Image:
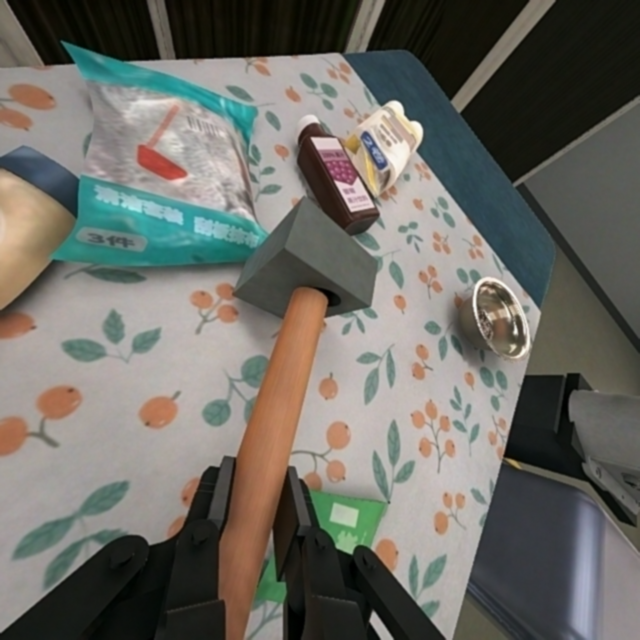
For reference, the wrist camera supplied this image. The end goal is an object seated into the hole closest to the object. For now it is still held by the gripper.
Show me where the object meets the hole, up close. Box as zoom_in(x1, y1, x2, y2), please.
zoom_in(190, 230, 380, 420)
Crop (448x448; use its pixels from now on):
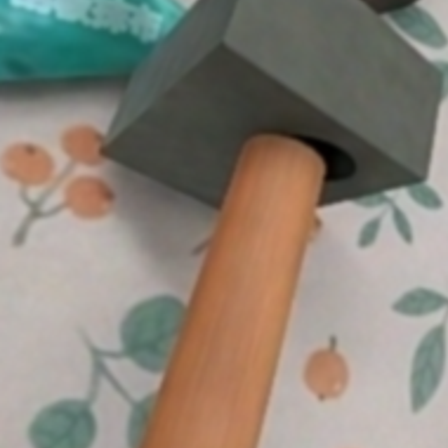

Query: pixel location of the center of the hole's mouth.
(312, 159)

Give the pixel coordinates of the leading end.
(285, 157)

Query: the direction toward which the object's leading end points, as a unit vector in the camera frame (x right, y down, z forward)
[0.23, -0.89, 0.39]

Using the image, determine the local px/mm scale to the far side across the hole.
1.5

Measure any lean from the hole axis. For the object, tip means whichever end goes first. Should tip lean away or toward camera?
toward
